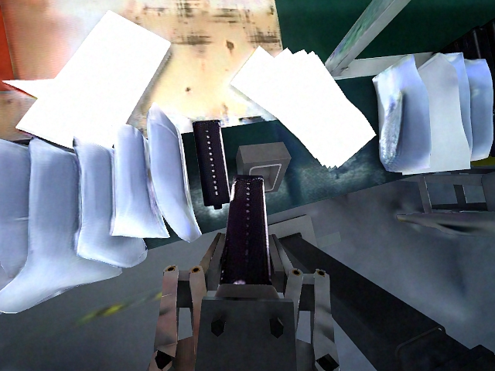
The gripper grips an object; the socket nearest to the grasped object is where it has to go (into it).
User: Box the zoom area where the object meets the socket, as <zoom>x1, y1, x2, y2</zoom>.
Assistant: <zoom>150, 130, 360, 340</zoom>
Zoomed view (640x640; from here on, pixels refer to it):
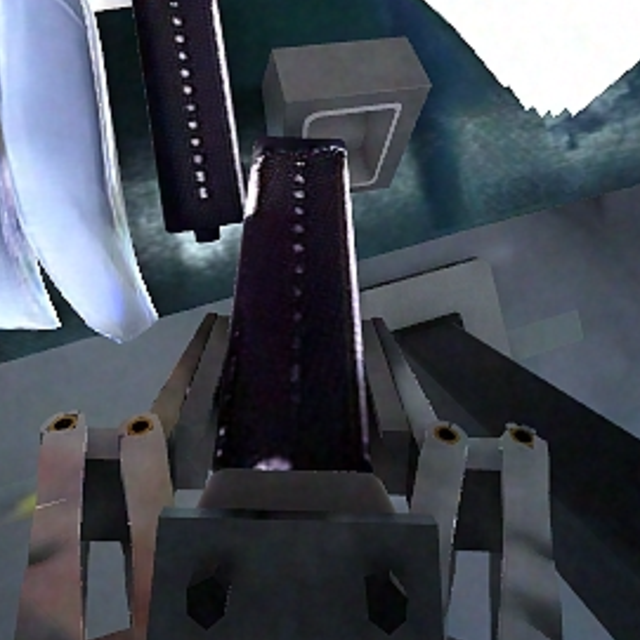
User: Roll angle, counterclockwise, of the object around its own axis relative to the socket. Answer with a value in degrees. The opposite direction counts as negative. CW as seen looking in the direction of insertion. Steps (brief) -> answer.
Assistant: Across its leading end, its midline runs from x=257, y=180 to x=338, y=183
Matched to the socket, that would run from x=257, y=180 to x=338, y=183
So it's rolled about 0°
Final answer: 0
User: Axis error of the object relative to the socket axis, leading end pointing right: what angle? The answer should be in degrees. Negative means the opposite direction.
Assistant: +10
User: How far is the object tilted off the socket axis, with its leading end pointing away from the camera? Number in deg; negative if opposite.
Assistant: +13
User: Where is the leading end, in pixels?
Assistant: x=298, y=181
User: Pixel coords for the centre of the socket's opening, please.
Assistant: x=344, y=153
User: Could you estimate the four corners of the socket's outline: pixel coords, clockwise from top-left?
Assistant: x=308, y=117, x=397, y=107, x=372, y=181, x=301, y=191
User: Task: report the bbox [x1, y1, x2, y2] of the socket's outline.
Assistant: [301, 107, 397, 191]
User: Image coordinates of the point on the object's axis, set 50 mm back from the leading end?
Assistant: x=296, y=254
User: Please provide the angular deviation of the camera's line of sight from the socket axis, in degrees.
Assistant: 56°
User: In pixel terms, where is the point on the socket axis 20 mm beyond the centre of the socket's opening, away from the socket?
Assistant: x=353, y=180
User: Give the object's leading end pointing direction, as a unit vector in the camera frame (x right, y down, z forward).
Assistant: [0.02, -0.71, 0.71]
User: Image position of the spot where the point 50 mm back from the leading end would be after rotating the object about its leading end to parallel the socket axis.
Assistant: x=317, y=261
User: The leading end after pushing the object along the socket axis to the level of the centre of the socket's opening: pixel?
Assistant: x=293, y=164
